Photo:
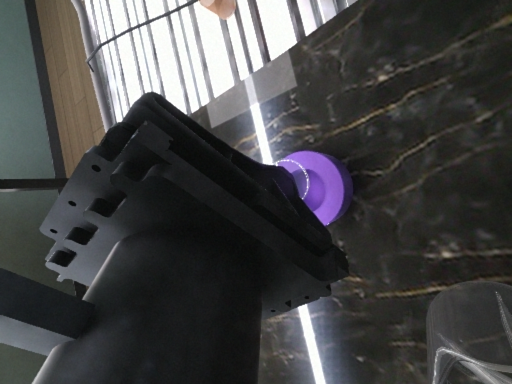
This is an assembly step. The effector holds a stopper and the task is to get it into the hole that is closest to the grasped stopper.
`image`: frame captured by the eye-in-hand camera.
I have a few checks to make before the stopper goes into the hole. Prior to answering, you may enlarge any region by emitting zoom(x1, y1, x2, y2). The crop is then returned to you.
zoom(240, 120, 340, 220)
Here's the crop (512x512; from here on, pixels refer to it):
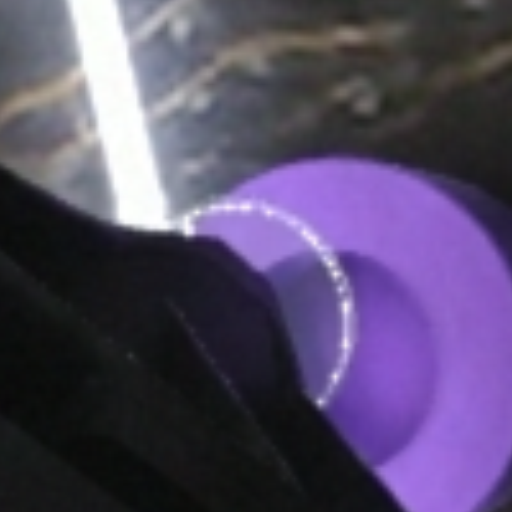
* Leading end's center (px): x=240, y=319
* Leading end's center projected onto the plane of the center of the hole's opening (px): x=307, y=315
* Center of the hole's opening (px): x=325, y=363
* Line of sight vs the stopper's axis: 26 degrees
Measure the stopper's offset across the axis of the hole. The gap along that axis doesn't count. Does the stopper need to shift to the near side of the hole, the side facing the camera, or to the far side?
near
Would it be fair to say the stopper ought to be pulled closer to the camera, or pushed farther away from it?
pulled
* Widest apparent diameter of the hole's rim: 230 px
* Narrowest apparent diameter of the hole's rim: 215 px
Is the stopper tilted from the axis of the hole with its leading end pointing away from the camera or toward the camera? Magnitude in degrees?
1 degree away
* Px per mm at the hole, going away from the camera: 5.6
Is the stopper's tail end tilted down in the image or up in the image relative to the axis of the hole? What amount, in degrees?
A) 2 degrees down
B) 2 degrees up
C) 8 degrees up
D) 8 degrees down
D
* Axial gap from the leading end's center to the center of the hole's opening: 26.1 mm
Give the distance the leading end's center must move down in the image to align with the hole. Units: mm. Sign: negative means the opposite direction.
8.4
